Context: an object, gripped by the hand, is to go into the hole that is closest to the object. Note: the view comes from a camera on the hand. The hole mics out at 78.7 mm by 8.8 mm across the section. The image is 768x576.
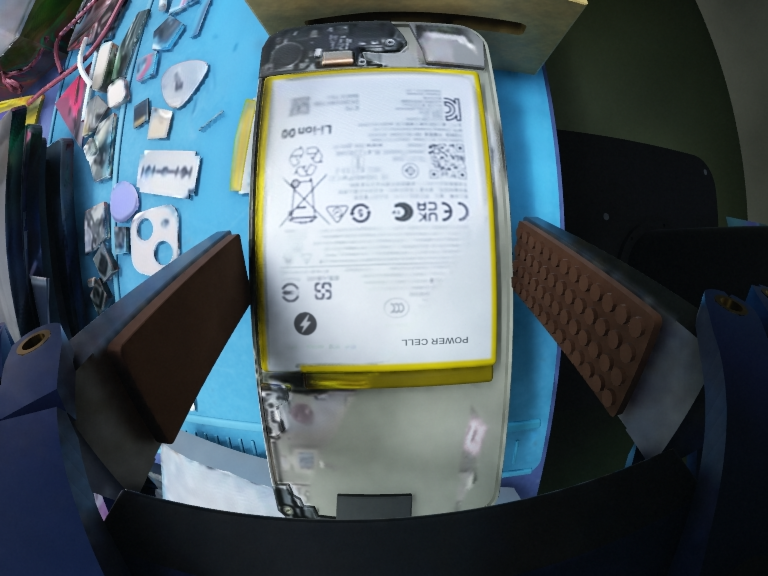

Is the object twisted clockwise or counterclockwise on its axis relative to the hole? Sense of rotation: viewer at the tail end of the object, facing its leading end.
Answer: Clockwise
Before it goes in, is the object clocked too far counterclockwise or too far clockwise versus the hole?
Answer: clockwise
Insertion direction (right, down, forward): [0.02, -0.99, -0.11]
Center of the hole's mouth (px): (416,19)
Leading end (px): (375,23)
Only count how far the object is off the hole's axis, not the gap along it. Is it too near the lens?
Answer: Yes
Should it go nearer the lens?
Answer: No
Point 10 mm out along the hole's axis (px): (416,39)
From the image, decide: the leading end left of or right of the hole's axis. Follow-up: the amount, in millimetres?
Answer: 14 mm left
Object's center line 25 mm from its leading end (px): (375,80)
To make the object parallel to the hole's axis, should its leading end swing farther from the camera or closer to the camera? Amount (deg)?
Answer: 3.9° closer
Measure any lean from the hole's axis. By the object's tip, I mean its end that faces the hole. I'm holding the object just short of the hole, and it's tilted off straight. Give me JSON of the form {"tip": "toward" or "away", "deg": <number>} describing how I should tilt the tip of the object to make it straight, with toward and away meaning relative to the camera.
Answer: {"tip": "toward", "deg": 3.9}
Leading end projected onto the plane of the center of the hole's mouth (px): (375,14)
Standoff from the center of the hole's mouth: 5 mm
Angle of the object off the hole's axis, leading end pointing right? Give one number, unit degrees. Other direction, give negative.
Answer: -2.1
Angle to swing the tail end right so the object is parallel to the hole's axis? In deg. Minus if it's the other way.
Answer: -2.1
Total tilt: 4.4°
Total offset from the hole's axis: 14 mm
